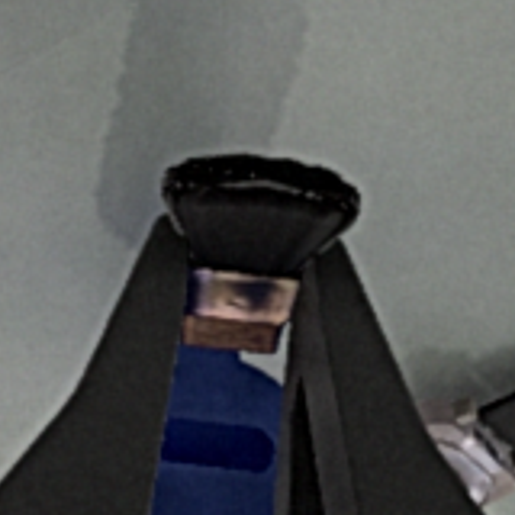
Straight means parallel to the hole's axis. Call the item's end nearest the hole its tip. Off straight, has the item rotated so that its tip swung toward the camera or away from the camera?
Away from the camera
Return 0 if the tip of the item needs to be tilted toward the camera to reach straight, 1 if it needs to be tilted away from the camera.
0
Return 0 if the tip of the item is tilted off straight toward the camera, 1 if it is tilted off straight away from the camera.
1
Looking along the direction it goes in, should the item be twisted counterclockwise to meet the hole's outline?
Yes.
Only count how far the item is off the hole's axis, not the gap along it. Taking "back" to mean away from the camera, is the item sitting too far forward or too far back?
too far back
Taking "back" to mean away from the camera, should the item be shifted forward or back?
forward
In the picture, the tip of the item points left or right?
right
